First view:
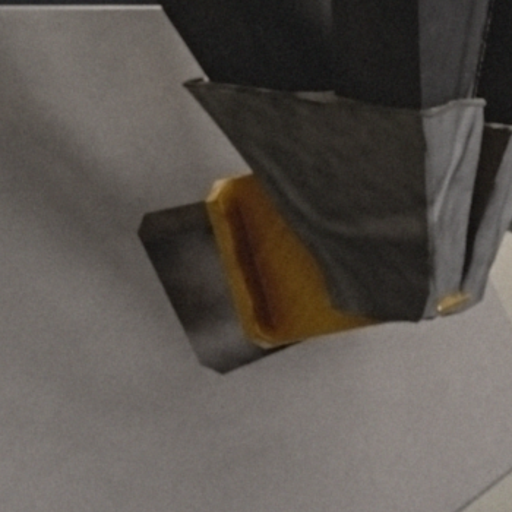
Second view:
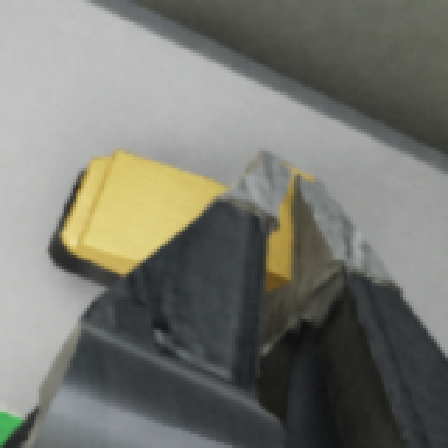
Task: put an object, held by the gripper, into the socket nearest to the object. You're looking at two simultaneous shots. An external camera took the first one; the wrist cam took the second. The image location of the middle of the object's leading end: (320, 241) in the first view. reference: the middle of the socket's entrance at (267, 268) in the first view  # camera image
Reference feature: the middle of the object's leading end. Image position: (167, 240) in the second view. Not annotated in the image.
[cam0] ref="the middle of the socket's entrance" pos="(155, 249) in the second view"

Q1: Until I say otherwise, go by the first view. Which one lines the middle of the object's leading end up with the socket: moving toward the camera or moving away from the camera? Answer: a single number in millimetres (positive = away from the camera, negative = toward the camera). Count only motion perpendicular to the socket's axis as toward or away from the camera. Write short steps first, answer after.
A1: The first view: leading end at (320, 241), socket at (267, 268)
The second view: leading end at (167, 240), socket at (155, 249)
Let g be the gap along the axis, d the offset away from the first view's camera, and s the offset downward in the first view
s ≈ 0.1 mm
In the first view it looks 6.4 mm out along the axis: 0.79 g + 0.61 d = 6.4
In the second view it looks 2.3 mm out along the axis: 0.28 g - 0.65 d + 0.71 s = 2.3
Solving: g = 8.1 mm, d = 0.0 mm
=> 0.0
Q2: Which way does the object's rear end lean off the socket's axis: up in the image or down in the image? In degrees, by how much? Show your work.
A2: Leading end at (320, 241)
10 mm back along its center line: (392, 223)
If it were straight, that would be at (387, 204)
The difference has a component of 18.9 px down in the image
At about 9.36 px/mm, that's 18.9 / 9.36 = 2.0 mm
Its rear end leans asin(2.0 / 10) = 12° that way, so its leading end points up in the image
=> 12° down
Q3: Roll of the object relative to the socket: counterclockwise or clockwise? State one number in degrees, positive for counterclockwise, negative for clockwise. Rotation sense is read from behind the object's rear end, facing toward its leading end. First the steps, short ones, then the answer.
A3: Across its leading end, its midline runs from (298, 164) to (341, 316)
Matched to the socket, that would run from (298, 164) to (341, 316)
So it's rolled about 0°
=> 0
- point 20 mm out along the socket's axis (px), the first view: (400, 196)
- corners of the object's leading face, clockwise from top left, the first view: (197, 185), (379, 147), (418, 285), (247, 355)
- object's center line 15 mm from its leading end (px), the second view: (203, 207)
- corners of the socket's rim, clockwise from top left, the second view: (84, 160), (260, 237), (225, 336), (42, 261)
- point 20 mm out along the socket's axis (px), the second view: (187, 228)
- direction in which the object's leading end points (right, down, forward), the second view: [-0.39, 0.35, 0.85]
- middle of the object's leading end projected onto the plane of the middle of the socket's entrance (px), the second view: (155, 248)
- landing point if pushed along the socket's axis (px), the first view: (268, 269)
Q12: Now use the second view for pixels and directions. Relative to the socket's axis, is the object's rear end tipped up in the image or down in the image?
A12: up
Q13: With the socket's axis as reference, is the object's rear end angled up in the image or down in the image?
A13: up
